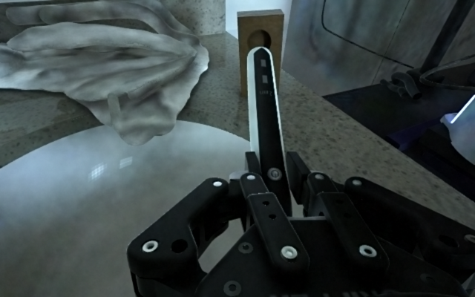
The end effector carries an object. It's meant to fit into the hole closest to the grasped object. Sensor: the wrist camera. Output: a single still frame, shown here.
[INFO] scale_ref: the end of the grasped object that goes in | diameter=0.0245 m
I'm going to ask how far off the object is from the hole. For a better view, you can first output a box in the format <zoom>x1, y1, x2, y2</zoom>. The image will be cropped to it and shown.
<zoom>180, 0, 350, 170</zoom>
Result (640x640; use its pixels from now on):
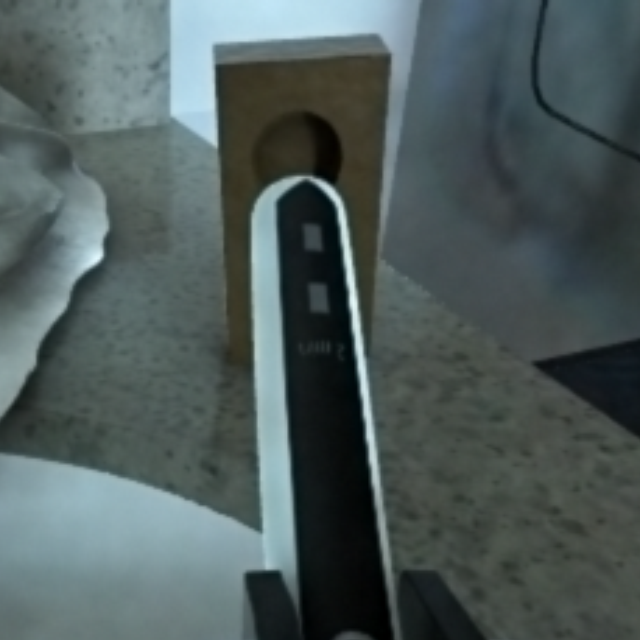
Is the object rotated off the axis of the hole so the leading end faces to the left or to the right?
Right
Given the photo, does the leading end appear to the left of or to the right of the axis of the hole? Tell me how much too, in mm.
3.4 mm left
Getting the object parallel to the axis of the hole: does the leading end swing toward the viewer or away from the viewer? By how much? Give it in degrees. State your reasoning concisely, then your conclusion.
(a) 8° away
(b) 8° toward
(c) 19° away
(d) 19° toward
Leading end at [296, 211]
50 mm back along its center line: [311, 367]
If it were straight, that would be at [319, 301]
The difference has a component of 67.5 px away from the viewer
At about 4.07 px/mm, that's 67.5 / 4.07 = 16.6 mm
Its tail end leans asin(16.6 / 50) = 19° that way, so its leading end points toward the viewer
Final answer: c
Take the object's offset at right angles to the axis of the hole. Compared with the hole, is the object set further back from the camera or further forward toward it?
Further forward
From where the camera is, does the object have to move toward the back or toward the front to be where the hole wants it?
back
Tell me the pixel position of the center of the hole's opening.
[296, 161]
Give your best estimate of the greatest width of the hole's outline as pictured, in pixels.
99
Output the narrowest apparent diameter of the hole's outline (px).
90
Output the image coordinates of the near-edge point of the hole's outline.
[283, 113]
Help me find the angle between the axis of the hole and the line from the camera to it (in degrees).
19
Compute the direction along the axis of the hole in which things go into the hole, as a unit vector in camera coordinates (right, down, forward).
[-0.03, -0.67, 0.74]
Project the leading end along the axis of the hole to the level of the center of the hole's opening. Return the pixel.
[280, 145]
